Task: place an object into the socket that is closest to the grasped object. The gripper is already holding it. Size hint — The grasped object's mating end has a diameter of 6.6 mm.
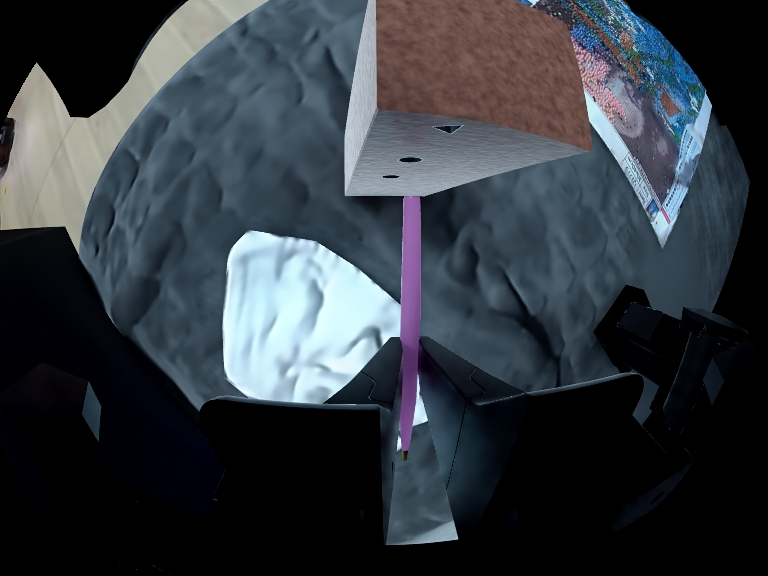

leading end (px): [411, 196]
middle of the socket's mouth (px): [410, 160]
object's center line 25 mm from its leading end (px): [411, 271]
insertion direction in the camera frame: [-0.01, -0.98, -0.21]
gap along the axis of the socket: 11.3 mm
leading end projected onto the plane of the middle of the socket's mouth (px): [411, 162]
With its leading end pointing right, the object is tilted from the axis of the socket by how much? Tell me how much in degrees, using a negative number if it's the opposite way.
0.7
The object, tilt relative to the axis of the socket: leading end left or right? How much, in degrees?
right, 0.7°
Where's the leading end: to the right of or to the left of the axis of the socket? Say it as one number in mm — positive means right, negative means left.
0.2
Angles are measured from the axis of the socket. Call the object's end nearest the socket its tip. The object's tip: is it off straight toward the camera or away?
Toward, by 6.0°.
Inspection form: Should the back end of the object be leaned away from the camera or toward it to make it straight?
The back end should be leaned 6.0° toward the camera.
